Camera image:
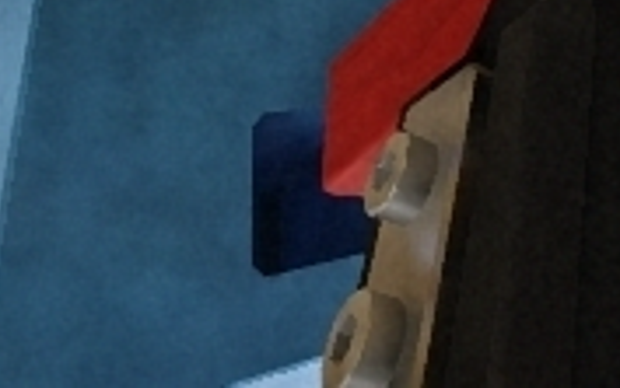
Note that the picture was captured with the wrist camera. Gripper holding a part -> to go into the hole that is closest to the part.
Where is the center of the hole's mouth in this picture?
(321, 180)
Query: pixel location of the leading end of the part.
(379, 129)
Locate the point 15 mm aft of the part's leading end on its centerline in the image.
(441, 73)
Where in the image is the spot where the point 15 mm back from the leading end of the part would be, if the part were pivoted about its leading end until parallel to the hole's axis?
(434, 80)
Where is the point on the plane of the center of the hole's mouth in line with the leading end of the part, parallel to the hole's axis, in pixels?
(299, 199)
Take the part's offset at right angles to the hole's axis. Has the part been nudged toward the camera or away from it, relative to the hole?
Toward it
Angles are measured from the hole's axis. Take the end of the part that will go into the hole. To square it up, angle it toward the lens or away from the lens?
Away from the lens
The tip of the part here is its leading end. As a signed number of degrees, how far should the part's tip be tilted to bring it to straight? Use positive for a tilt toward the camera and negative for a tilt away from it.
-6°
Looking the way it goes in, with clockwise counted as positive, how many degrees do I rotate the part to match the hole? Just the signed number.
-9
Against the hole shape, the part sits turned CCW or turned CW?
CW
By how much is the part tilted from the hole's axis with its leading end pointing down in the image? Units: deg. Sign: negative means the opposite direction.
0
